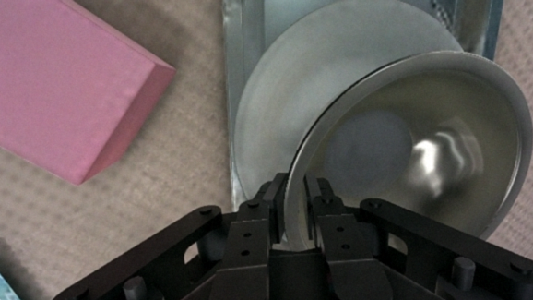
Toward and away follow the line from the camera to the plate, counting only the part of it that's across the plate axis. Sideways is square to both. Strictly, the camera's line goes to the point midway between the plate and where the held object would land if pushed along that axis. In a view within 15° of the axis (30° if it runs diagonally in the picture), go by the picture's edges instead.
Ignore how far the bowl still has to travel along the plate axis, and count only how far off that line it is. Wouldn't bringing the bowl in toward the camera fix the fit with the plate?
No
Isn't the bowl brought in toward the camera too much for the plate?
Yes
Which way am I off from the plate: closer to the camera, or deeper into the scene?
Closer to the camera.
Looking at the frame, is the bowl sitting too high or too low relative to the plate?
Too low
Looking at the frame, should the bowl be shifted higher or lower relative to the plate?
Higher
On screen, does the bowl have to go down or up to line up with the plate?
Up
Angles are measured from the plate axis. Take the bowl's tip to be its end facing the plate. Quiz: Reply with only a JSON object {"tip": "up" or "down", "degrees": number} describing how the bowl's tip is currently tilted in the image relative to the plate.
{"tip": "up", "degrees": 8}
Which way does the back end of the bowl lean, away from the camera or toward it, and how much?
Away from the camera, 5 degrees.
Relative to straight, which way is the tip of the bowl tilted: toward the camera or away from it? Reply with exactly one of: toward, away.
toward
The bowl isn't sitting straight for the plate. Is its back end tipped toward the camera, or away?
Away
